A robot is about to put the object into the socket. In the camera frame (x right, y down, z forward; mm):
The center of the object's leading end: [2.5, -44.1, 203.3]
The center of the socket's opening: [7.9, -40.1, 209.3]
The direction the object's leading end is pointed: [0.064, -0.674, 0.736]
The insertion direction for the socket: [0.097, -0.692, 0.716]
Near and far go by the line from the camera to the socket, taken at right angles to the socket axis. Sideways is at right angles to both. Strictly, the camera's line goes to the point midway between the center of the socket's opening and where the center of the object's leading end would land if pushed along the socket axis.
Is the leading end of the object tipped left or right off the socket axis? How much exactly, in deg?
left, 2°

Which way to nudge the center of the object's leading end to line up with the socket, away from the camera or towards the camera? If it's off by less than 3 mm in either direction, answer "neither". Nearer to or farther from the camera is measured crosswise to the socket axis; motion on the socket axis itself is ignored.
away

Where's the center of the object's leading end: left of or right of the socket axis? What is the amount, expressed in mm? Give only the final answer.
left, 6 mm

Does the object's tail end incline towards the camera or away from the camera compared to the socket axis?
towards
